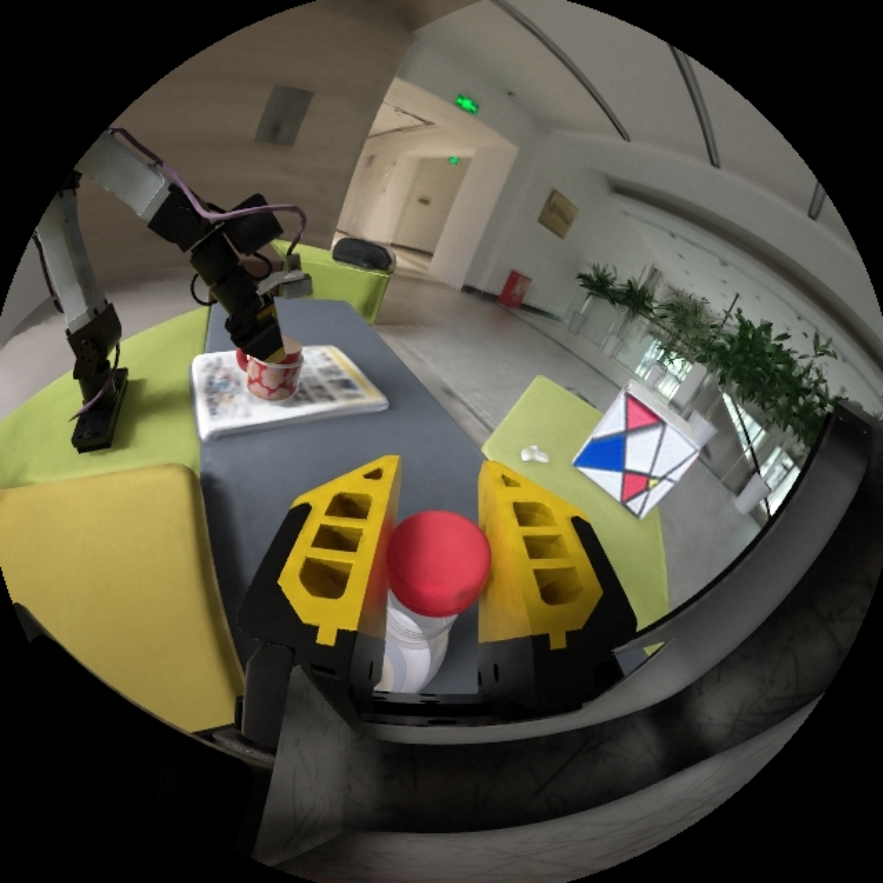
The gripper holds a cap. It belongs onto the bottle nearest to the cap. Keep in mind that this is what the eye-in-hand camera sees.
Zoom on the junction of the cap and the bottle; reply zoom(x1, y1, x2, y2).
zoom(350, 460, 540, 650)
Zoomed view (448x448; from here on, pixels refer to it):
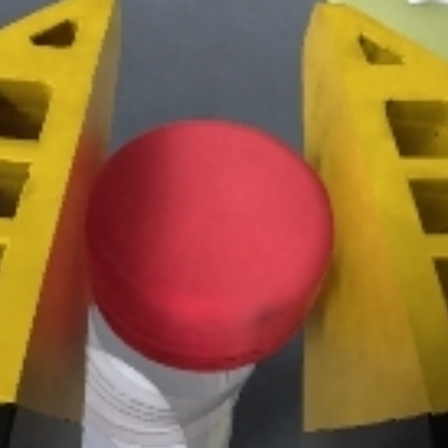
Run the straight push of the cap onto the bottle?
No. Tilt the cap's rear end 15° right, pivoting on its leading end. Move the cap 2.5 mm down in the image. Then guide it straight on.
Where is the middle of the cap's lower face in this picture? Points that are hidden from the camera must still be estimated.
(203, 272)
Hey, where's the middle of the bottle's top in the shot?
(173, 322)
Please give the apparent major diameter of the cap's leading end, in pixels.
226 px
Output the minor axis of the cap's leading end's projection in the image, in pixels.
189 px
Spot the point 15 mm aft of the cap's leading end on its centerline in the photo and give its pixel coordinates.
(211, 213)
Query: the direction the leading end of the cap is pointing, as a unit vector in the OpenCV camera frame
[-0.08, 0.80, 0.59]
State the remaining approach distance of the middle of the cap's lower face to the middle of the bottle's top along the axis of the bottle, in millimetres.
13.0 mm
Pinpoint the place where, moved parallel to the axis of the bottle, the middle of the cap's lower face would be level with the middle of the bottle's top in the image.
(175, 308)
